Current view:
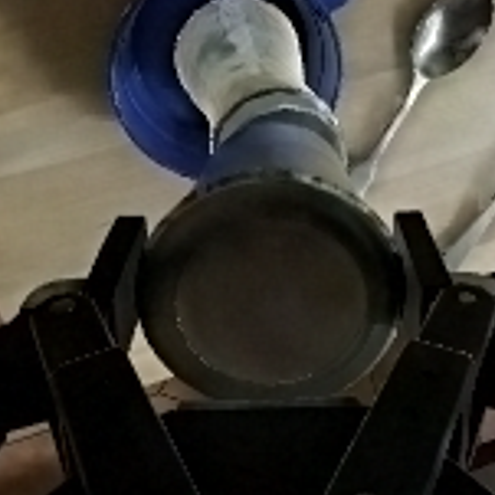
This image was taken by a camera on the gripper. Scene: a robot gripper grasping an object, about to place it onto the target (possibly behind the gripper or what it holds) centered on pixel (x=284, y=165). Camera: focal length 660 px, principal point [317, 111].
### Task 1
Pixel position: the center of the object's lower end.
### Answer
[274, 191]
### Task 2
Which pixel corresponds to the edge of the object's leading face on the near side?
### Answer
[250, 125]
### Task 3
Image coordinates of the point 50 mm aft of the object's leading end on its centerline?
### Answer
[272, 274]
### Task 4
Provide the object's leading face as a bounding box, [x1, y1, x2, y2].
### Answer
[200, 122, 348, 257]
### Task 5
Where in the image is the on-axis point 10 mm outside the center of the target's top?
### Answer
[289, 178]
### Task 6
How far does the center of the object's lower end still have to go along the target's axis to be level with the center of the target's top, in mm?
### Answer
7.6 mm
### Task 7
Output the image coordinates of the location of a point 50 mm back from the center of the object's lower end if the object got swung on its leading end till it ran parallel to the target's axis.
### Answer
[306, 279]
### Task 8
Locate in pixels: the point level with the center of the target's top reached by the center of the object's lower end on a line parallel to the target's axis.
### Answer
[271, 181]
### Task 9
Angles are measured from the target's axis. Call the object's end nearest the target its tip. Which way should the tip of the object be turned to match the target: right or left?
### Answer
Left
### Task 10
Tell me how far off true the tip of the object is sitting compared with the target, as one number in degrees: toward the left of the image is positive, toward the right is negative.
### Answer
-9°
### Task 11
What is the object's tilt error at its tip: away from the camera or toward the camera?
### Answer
The tip is off by 6° away from the camera.
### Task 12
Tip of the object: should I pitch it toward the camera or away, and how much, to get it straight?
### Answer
Toward, 6°
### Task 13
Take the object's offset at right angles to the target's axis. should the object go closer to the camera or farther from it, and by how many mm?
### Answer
closer to the camera, 3.8 mm
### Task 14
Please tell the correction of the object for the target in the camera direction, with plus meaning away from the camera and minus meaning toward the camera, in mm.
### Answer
-3.8 mm
